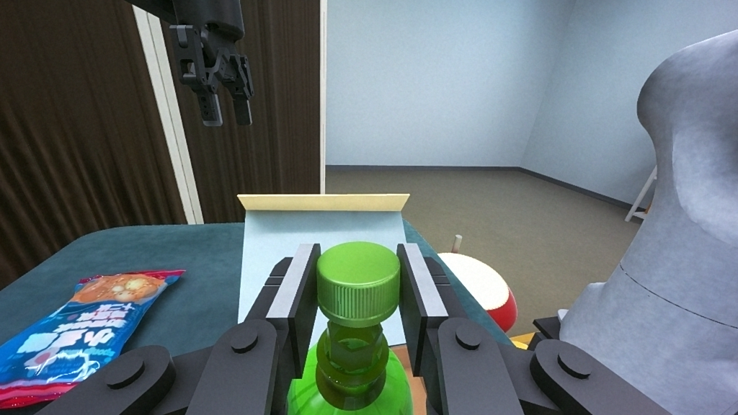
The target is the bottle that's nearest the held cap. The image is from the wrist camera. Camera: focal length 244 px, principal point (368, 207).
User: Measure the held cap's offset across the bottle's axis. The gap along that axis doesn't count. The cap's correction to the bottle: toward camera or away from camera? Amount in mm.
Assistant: Away from camera, 6.8 mm.
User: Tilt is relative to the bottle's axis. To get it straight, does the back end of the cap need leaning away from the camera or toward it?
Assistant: Toward the camera
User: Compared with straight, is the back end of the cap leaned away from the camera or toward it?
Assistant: Away from the camera
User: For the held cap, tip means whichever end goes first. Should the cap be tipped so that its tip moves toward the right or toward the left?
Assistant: Its tip should move toward the left.
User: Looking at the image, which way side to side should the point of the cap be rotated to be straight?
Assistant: Left
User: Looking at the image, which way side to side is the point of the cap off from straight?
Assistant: Right
